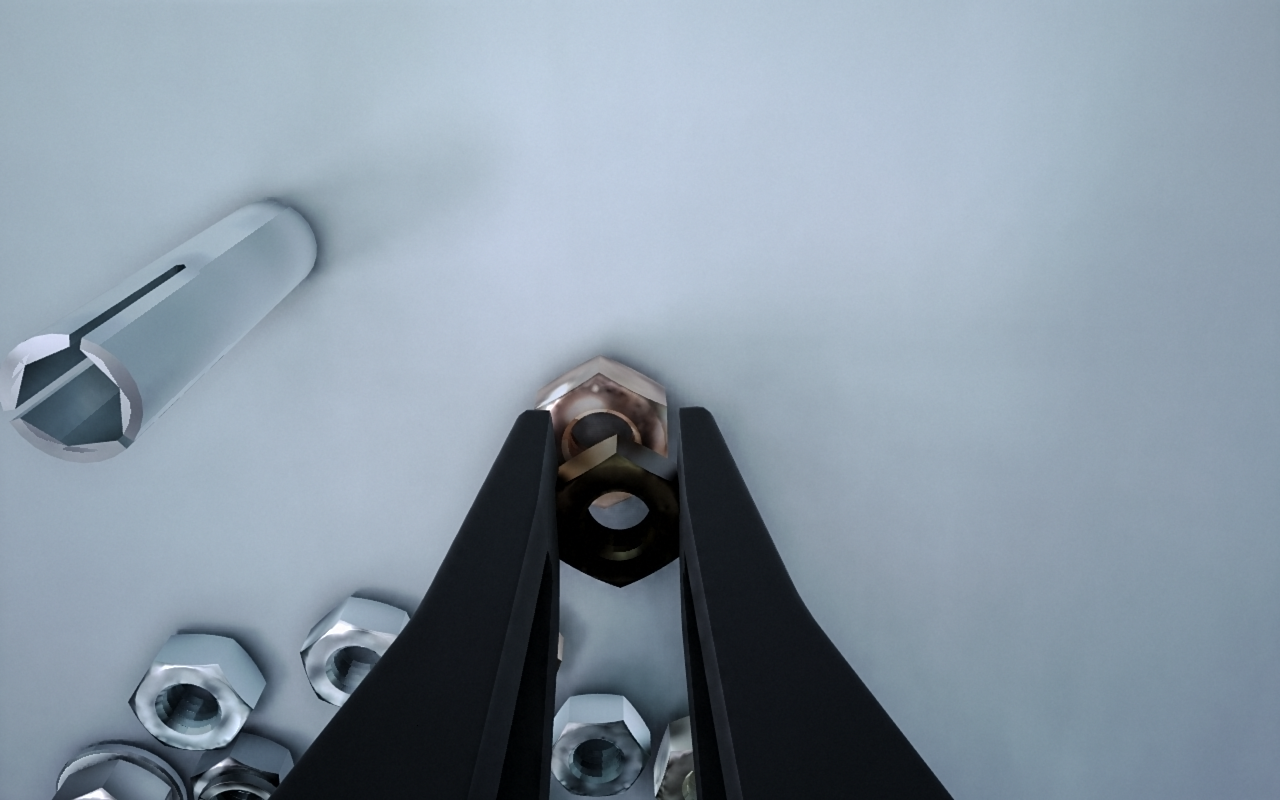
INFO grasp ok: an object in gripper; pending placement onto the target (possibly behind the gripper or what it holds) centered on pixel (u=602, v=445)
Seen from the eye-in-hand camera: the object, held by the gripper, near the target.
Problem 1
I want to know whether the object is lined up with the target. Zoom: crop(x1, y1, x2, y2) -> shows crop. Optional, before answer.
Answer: crop(430, 330, 810, 710)
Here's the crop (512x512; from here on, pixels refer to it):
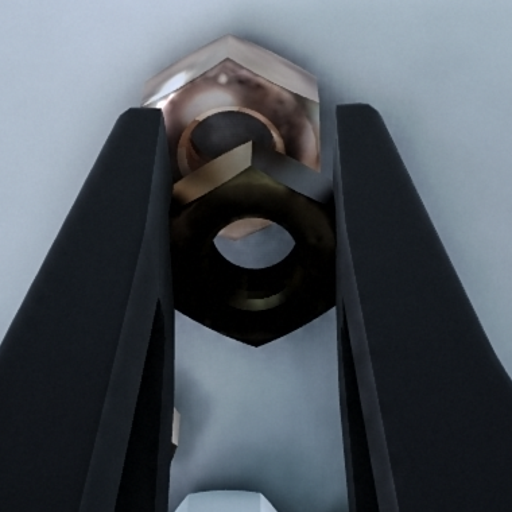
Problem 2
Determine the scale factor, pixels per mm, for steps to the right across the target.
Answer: 11.2
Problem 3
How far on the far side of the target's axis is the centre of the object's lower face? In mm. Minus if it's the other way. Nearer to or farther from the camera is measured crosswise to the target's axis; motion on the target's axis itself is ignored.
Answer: +5.6
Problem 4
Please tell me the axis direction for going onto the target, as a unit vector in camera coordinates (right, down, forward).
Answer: [-0.02, -0.39, 0.92]
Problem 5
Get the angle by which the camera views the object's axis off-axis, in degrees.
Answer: 25°
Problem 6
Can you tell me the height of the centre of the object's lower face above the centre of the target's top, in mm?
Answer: 2.6 mm
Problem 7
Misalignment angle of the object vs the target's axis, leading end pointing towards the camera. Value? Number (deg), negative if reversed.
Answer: -4
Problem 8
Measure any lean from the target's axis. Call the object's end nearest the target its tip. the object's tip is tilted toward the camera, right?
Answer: no
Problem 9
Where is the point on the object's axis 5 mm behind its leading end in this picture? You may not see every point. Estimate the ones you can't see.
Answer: (254, 251)
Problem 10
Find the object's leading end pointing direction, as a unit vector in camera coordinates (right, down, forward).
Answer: [-0.01, -0.33, 0.94]
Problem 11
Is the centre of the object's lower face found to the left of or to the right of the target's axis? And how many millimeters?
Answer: right, 2.1 mm
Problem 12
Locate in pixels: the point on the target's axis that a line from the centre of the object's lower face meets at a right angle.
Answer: (231, 169)
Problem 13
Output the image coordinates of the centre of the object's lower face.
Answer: (254, 226)
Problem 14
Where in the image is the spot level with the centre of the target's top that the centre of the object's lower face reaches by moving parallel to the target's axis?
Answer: (254, 212)
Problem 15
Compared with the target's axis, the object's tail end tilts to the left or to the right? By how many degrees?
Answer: left, 1°
